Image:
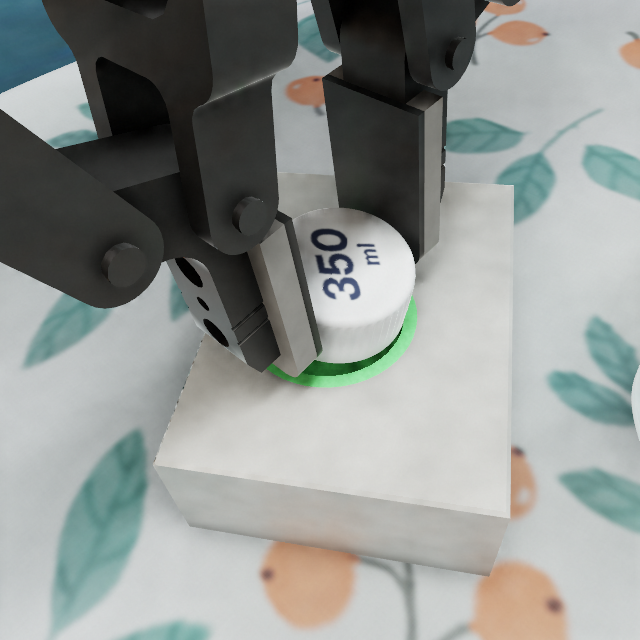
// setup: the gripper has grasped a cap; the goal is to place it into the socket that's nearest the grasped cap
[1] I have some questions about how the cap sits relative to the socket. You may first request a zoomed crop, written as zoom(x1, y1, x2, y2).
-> zoom(170, 200, 440, 470)
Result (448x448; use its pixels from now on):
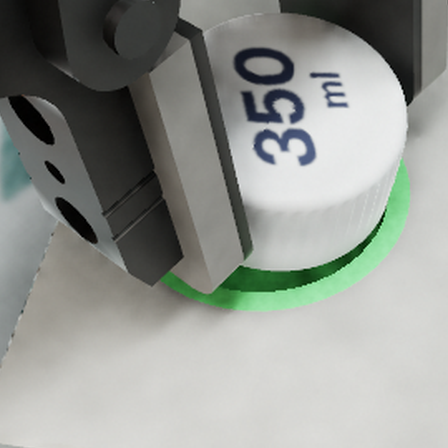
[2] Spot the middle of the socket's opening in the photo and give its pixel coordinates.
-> (264, 190)
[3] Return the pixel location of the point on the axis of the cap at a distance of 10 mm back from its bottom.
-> (281, 124)
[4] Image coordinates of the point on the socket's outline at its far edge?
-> (256, 104)
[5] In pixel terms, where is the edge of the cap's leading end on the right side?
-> (388, 167)
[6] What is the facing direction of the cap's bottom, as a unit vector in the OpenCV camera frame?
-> [-0.06, 0.54, 0.84]
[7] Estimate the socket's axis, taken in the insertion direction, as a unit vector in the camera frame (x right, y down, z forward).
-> [0.08, 0.64, 0.76]
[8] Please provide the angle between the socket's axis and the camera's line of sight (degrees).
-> 40.5
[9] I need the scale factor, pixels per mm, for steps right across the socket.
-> 7.5
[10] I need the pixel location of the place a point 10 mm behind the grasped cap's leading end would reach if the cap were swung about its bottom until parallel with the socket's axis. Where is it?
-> (269, 116)
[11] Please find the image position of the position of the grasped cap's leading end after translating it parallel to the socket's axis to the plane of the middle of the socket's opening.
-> (277, 196)
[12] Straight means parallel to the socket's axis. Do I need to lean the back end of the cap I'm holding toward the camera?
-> No.
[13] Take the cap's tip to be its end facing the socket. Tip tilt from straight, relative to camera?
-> 7.6° away from the camera.
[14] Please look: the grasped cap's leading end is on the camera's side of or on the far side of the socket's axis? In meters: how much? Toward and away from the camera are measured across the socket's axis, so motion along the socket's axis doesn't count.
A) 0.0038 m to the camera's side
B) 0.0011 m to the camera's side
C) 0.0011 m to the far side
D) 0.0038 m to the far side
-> B
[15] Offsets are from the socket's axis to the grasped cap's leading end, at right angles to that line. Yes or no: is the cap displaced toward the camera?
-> Yes
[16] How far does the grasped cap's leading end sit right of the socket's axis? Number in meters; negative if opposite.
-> 0.0016
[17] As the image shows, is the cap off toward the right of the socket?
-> Yes
